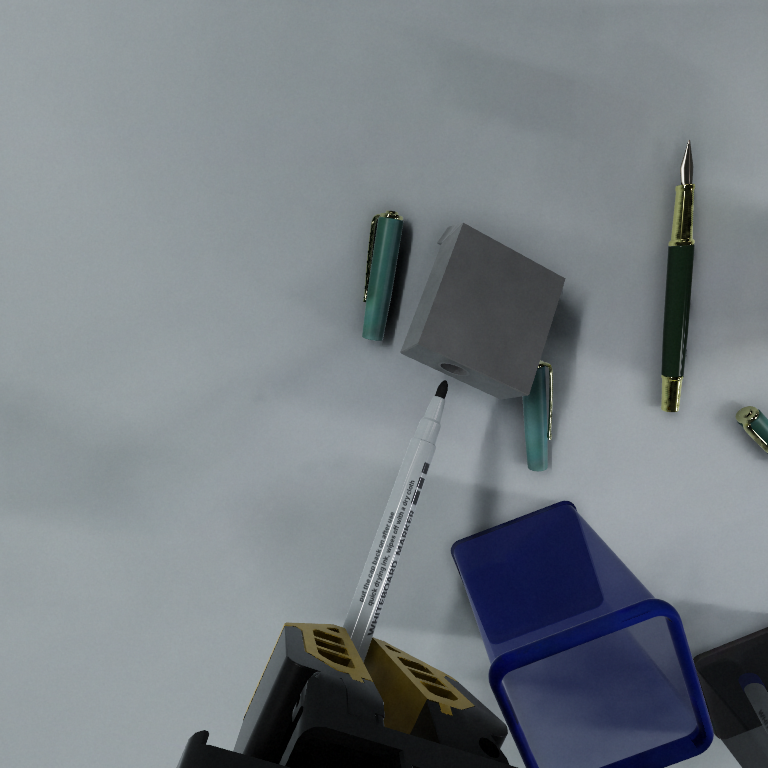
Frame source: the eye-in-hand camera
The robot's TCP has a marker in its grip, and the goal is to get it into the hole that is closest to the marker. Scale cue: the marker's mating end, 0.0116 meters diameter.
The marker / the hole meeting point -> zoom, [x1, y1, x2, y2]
[370, 330, 510, 470]
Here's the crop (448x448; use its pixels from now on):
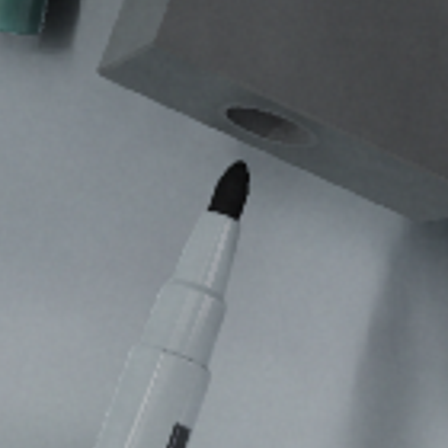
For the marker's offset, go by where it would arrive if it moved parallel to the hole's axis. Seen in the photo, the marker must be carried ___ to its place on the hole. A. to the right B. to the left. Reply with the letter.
A
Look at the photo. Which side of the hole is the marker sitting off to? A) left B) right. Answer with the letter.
A
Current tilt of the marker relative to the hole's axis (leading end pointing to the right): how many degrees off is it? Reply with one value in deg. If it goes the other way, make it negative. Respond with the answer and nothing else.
0
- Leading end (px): [242, 161]
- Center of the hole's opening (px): [268, 126]
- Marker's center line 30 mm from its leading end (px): [170, 366]
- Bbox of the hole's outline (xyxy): [226, 107, 310, 144]
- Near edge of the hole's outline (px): [272, 114]
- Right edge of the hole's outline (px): [310, 140]
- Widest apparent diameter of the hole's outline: 89 px
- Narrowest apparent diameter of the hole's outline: 25 px
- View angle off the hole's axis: 74 degrees
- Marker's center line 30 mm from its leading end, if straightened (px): [169, 366]
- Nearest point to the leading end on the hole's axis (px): [253, 166]
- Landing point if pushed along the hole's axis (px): [256, 122]
